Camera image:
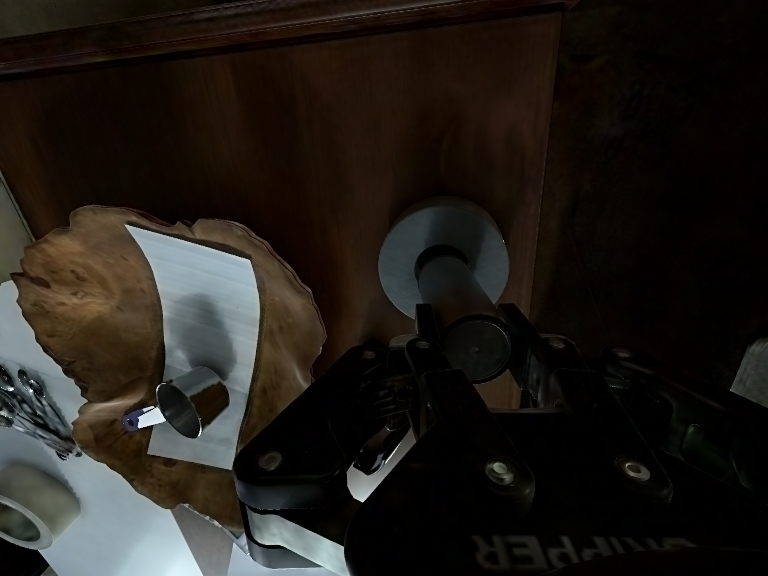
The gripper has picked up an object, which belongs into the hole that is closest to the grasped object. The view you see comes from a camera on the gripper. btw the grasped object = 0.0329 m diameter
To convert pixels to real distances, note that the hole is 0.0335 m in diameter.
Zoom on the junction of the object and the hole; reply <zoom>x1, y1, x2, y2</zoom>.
<zoom>330, 220, 550, 440</zoom>
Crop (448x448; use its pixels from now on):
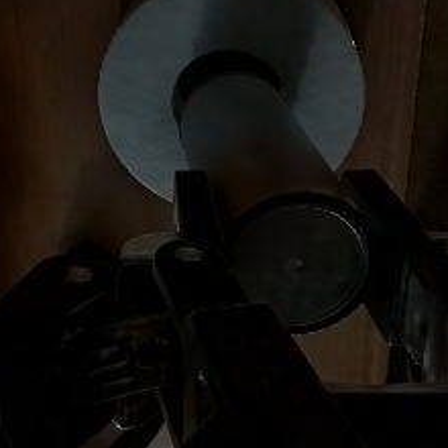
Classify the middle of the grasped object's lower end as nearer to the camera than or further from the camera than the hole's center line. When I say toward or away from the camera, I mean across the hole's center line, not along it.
Further
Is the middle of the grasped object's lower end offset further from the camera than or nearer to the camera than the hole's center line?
Further
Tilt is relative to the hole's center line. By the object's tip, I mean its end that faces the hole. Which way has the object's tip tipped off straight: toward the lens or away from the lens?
Away from the lens, by 4°.
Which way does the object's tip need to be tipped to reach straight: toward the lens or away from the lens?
Toward the lens, by 4°.
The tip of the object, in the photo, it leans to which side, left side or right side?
left
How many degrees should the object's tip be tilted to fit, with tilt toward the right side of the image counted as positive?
10°
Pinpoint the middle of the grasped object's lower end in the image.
(233, 124)
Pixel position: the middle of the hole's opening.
(227, 103)
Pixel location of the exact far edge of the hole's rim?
(224, 152)
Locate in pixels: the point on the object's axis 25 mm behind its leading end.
(248, 157)
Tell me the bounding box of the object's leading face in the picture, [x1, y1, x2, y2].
[178, 70, 289, 175]
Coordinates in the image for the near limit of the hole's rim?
(230, 49)
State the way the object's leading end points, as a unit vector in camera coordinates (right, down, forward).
[0.00, -0.37, 0.93]
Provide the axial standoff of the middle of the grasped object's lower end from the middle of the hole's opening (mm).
5.8 mm
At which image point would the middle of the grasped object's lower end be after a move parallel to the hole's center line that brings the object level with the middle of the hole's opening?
(234, 116)
